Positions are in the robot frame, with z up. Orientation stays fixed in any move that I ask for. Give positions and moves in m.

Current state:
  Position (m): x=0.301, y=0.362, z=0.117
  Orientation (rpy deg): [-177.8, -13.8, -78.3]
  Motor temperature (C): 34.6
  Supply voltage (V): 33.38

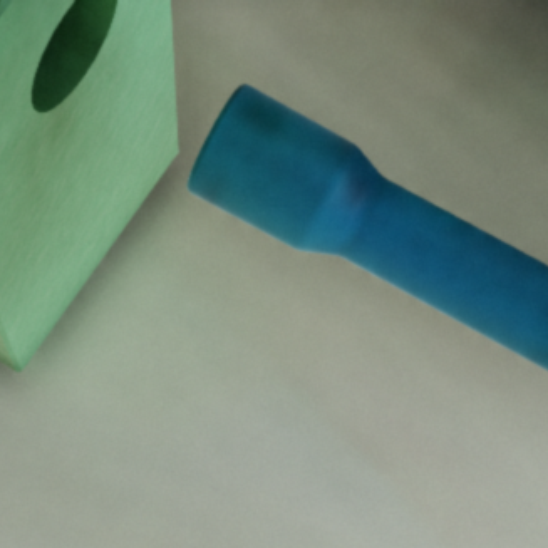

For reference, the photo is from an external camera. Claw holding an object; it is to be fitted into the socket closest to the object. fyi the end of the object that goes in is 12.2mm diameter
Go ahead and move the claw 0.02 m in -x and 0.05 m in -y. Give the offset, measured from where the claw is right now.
x=-0.020, y=-0.050, z=0.000
